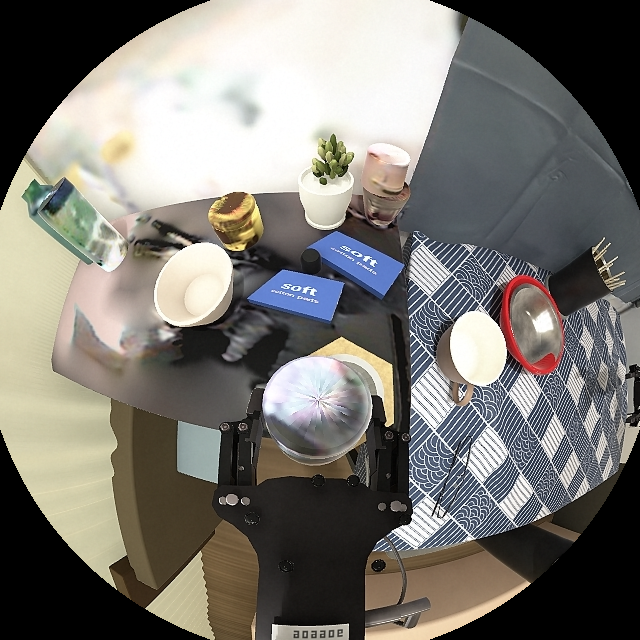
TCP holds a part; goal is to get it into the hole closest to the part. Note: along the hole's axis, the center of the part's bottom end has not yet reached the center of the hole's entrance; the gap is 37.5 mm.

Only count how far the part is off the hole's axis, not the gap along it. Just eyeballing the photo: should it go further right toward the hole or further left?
It should go further right.
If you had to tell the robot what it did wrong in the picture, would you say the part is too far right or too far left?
I'd say it's too far left.
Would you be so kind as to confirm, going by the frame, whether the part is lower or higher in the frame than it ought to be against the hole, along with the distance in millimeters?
Lower, 20.9 mm
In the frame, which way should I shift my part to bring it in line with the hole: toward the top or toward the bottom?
top
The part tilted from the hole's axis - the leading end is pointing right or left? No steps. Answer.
left
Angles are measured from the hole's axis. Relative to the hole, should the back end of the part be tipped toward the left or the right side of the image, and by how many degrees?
Toward the left side, 4 degrees
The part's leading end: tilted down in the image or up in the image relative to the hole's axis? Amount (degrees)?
down, 24°
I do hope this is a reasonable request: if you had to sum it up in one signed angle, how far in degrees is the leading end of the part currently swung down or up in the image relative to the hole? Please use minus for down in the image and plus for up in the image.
-24°
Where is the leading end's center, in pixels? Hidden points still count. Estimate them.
(314, 425)
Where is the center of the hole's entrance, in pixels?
(342, 395)
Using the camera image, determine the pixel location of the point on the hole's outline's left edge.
(306, 396)
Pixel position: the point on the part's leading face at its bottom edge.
(315, 465)
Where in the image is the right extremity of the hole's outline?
(377, 394)
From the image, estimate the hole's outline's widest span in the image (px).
71 px
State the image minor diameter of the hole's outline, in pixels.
69 px
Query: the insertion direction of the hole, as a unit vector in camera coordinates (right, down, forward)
[0.00, 0.31, 0.95]
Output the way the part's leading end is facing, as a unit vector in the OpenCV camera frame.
[-0.07, 0.67, 0.74]
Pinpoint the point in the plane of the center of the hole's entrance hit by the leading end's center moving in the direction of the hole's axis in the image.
(315, 419)
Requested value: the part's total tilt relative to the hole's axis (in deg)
24°
